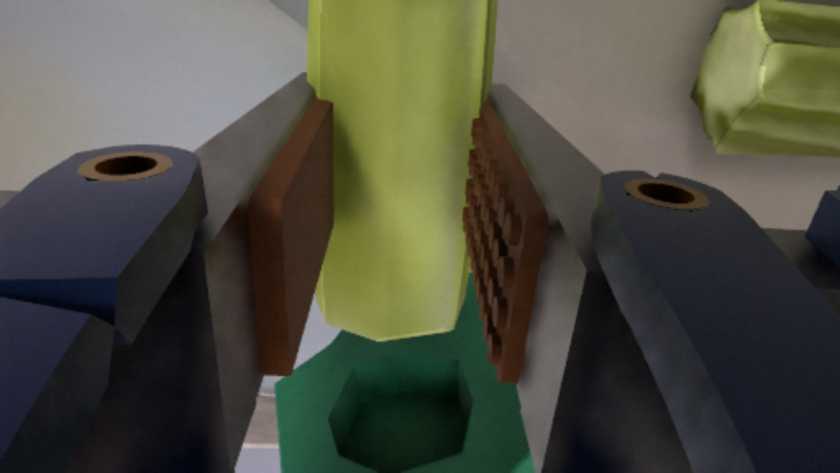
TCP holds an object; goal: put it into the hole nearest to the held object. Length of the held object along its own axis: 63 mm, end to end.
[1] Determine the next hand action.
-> Swing the object's rear end 8° to the left and 12° nearer to the camera, pivoting on its leading end. Shift the object 2.7 mm nearer to the camera. Then slide it straight in.
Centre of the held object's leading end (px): x=391, y=301
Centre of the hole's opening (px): x=401, y=408
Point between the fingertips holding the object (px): x=401, y=143
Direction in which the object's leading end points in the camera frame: [-0.07, 0.90, 0.42]
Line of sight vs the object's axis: 58°
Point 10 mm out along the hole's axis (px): x=399, y=380
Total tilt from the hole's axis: 14°
